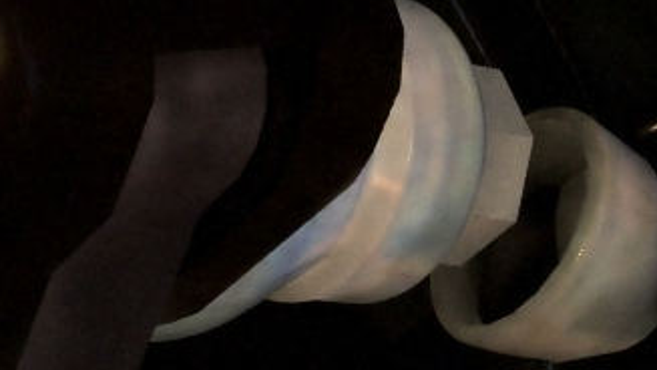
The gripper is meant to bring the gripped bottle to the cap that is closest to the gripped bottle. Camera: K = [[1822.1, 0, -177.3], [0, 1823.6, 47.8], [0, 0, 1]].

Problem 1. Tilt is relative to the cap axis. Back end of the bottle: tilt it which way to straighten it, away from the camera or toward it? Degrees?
Away from the camera, 18°

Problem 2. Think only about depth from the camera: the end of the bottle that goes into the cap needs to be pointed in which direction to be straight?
Toward the camera

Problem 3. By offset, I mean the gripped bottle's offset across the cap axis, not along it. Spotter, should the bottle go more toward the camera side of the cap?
Yes

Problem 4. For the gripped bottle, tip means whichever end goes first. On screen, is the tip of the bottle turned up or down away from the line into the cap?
up

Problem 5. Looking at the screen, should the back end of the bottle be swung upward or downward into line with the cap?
upward

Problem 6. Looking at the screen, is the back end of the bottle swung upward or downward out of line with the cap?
downward

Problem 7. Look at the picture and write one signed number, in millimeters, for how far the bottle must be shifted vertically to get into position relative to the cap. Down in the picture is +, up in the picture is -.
+3.6 mm
